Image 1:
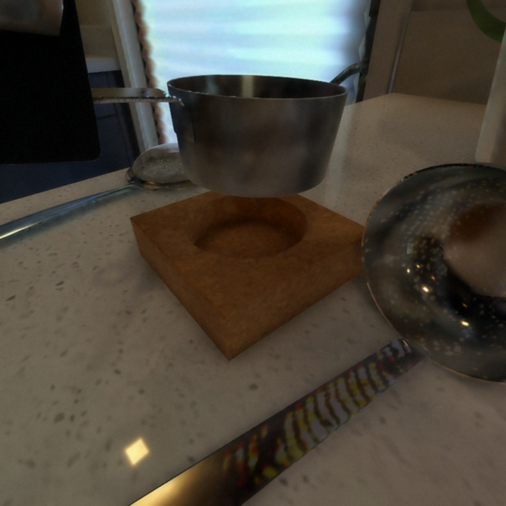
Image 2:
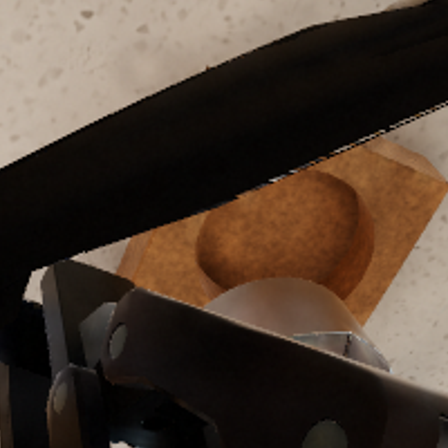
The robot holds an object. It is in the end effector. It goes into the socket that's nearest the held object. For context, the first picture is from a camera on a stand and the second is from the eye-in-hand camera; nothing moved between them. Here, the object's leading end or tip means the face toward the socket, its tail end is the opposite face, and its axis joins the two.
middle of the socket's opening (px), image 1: (246, 221)
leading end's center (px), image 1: (254, 169)
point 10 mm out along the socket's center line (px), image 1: (245, 202)
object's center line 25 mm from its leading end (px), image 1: (257, 92)
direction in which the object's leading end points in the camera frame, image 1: [-0.03, 0.82, 0.57]
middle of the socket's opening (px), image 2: (286, 252)
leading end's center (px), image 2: (265, 351)
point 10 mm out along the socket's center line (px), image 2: (294, 270)
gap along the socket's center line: 32.1 mm
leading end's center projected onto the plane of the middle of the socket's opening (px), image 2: (244, 287)
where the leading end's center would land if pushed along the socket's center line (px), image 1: (255, 241)
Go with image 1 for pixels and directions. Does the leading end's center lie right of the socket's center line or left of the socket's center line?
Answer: right
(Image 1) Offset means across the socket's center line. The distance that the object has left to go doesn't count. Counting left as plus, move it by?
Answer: 3.9 mm
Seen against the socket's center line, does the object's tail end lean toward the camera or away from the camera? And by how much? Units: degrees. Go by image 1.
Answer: away, 2.1 degrees
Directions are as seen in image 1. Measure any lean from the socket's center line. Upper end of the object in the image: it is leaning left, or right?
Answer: right
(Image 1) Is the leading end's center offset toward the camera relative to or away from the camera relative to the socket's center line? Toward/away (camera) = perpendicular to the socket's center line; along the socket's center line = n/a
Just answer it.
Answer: toward
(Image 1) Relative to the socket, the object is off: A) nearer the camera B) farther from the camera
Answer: A
